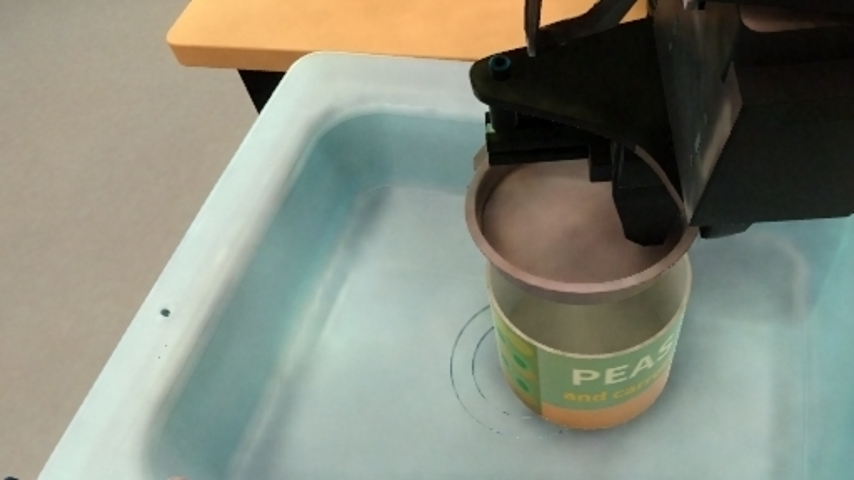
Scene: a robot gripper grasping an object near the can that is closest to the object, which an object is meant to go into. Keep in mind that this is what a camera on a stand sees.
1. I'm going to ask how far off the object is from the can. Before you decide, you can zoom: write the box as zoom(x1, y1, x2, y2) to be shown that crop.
zoom(440, 10, 820, 390)
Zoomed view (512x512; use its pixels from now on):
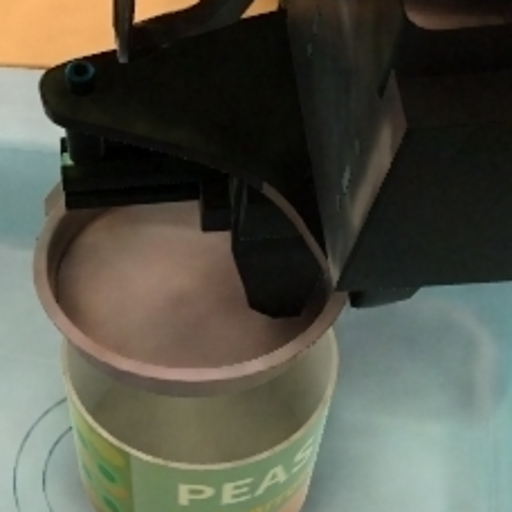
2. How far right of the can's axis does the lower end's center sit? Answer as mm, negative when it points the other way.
-2
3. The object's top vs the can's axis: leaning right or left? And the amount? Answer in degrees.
right, 0.7 degrees
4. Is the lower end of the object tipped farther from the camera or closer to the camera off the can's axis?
closer
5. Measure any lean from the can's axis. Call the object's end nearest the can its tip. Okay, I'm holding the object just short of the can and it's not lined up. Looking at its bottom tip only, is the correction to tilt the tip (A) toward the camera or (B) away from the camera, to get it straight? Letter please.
B
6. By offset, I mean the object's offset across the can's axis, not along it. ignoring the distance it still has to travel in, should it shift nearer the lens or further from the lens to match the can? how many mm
nearer the lens, 4 mm
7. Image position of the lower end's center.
(186, 288)
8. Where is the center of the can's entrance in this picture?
(195, 347)
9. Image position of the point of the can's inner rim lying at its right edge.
(333, 352)
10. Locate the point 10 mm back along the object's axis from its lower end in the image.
(187, 257)
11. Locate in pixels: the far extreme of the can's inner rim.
(197, 247)
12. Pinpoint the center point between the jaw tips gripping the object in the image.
(325, 258)
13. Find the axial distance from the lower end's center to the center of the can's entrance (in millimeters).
17 mm
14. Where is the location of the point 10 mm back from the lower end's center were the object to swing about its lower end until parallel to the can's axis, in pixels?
(186, 259)
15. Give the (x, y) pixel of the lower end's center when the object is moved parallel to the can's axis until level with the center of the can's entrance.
(185, 333)
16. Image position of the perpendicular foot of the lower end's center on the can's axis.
(197, 303)
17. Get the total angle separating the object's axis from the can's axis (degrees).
4.1 degrees
